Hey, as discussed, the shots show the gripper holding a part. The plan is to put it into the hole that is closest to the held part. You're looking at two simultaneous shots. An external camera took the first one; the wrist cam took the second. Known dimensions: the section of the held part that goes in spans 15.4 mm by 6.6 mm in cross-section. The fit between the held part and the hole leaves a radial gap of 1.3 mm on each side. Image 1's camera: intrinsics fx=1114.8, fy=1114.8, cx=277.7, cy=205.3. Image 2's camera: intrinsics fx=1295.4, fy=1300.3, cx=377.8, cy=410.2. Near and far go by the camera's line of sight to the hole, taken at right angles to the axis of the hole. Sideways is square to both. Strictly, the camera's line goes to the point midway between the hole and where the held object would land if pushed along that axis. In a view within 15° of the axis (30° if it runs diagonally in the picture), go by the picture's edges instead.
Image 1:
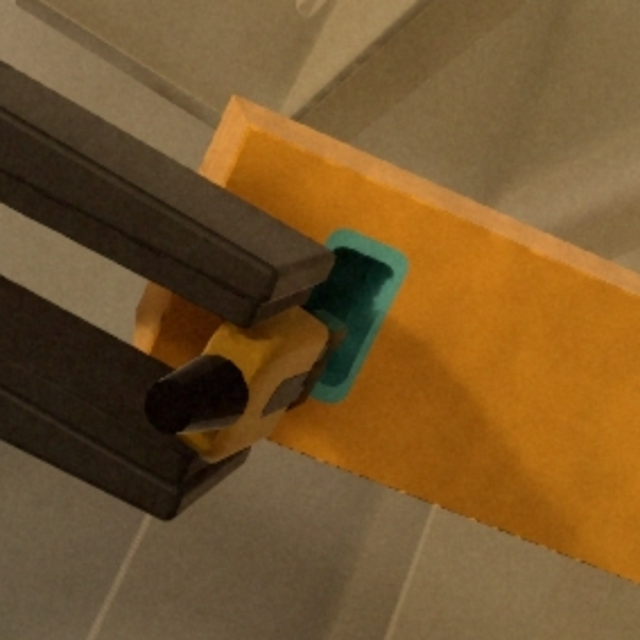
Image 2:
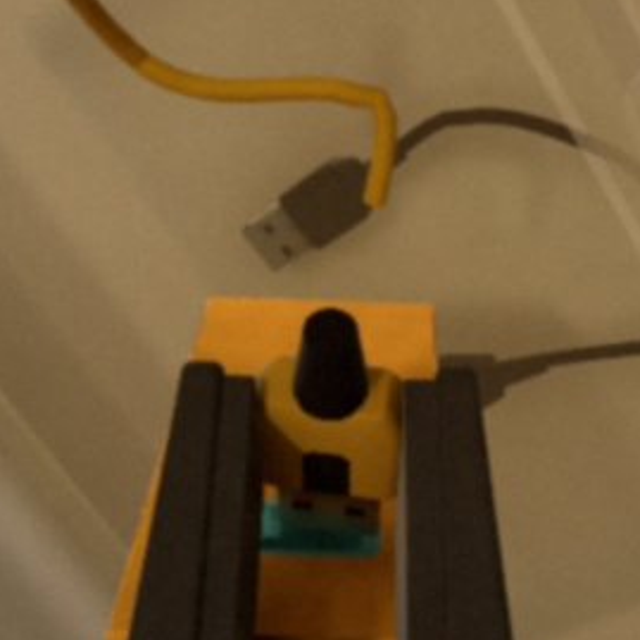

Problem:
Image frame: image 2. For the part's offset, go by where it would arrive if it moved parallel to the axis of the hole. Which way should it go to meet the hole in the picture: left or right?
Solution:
Left
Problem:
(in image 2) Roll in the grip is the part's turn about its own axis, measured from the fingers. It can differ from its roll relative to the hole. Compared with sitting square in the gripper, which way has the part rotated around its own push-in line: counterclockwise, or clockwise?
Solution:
It has rotated clockwise, by 7.0 degrees.
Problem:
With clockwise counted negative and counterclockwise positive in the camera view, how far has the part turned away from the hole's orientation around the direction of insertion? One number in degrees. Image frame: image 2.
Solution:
-5.6°
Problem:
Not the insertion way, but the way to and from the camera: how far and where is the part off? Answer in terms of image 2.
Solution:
1.9 mm too close to the camera
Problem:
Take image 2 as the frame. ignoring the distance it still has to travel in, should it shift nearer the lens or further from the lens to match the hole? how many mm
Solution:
further from the lens, 1.9 mm
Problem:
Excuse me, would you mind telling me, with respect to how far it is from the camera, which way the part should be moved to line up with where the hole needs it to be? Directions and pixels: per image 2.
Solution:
Farther from the camera
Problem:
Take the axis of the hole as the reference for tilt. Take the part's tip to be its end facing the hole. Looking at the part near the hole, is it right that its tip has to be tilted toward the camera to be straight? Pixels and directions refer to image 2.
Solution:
Yes
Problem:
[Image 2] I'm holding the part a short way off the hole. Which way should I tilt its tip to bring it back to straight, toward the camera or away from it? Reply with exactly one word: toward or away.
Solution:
toward
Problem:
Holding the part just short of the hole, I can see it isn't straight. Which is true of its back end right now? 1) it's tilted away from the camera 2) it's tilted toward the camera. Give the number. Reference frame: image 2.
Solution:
2
